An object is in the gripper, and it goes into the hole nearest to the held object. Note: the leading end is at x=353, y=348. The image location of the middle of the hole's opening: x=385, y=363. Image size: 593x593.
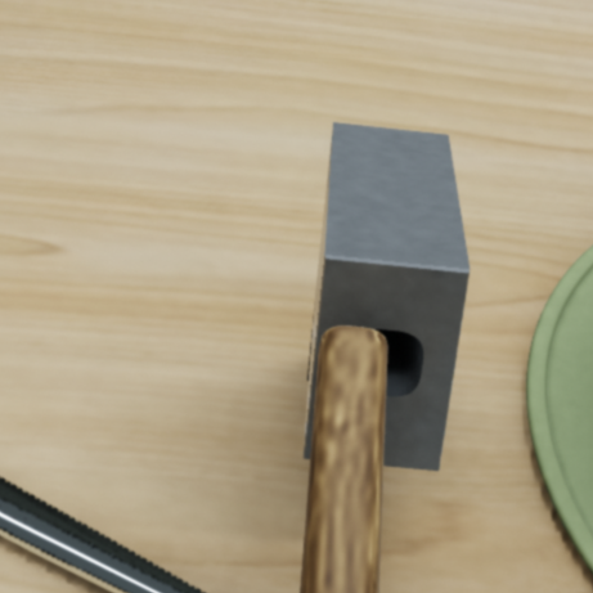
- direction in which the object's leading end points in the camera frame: [0.01, -0.65, 0.76]
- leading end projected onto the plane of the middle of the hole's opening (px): x=354, y=257
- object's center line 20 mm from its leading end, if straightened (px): x=351, y=445
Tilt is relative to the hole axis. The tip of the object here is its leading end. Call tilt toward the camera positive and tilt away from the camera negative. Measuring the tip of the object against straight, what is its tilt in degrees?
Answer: +15.6°
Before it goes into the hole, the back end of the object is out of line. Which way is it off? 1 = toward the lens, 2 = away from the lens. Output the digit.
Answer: 2
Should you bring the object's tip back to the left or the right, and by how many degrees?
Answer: The left, 1.9°
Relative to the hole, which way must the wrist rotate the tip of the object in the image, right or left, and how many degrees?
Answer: Left, 1.9 degrees
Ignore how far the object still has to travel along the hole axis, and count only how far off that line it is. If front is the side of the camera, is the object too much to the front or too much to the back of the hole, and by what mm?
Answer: Too much to the front, 15 mm.
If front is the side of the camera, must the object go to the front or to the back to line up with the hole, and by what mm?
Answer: To the back, 15 mm.
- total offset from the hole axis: 15 mm
